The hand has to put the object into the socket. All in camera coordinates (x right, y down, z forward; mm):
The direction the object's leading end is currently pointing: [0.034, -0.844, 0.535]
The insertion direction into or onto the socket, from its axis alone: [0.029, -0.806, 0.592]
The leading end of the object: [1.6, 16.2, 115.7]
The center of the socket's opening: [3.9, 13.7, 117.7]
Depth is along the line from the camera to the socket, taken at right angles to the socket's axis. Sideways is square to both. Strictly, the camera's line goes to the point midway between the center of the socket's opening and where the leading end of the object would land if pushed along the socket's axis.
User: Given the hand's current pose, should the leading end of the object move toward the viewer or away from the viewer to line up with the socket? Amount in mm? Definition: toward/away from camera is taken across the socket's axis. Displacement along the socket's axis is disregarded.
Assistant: away, 0.1 mm

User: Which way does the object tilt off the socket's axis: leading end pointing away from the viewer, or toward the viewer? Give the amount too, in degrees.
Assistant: toward, 4 deg

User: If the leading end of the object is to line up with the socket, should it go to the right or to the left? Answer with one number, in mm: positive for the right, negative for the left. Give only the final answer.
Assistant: 2.2

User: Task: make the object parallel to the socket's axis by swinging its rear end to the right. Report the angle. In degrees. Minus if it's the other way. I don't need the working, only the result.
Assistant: 0
